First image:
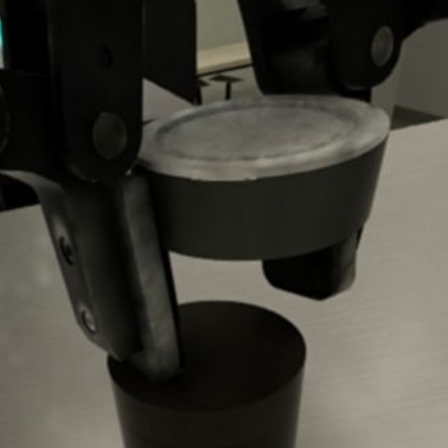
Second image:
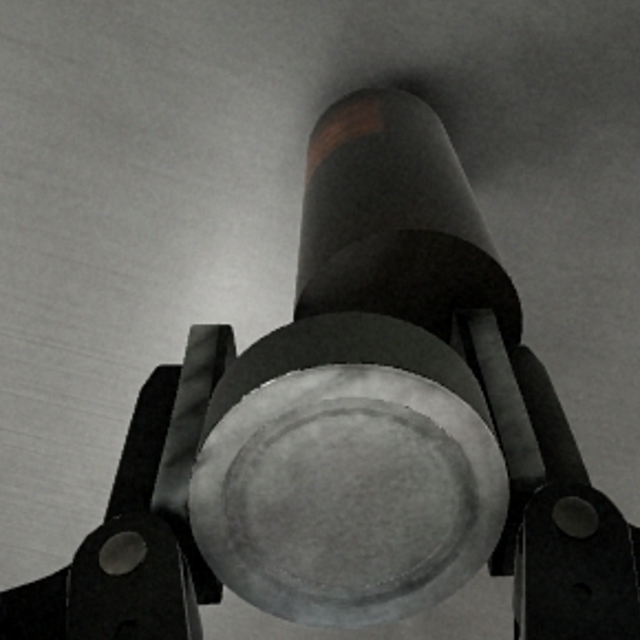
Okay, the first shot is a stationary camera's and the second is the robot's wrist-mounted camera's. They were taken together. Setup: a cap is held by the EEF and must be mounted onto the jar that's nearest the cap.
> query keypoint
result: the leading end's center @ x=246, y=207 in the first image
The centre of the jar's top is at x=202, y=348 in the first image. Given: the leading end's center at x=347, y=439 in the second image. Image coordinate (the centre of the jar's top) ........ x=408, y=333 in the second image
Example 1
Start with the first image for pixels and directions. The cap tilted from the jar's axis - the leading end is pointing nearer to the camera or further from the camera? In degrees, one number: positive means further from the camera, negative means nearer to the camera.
3
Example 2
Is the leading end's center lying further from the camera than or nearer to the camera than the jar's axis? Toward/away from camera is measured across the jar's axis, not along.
Further
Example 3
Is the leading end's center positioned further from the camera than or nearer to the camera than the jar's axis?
Further
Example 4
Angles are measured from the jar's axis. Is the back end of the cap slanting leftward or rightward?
It slants rightward.
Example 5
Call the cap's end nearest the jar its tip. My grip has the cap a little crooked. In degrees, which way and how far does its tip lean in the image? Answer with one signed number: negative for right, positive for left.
2°
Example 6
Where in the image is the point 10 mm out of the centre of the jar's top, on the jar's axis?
x=200, y=304
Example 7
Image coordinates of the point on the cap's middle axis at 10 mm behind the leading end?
x=250, y=146
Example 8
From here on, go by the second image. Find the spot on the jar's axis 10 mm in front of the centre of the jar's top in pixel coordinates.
x=414, y=369
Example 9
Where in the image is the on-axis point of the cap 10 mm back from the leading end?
x=349, y=490
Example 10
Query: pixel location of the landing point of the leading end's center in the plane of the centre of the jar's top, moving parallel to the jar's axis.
x=344, y=335
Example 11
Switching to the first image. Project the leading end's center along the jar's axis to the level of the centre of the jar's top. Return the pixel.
x=244, y=328
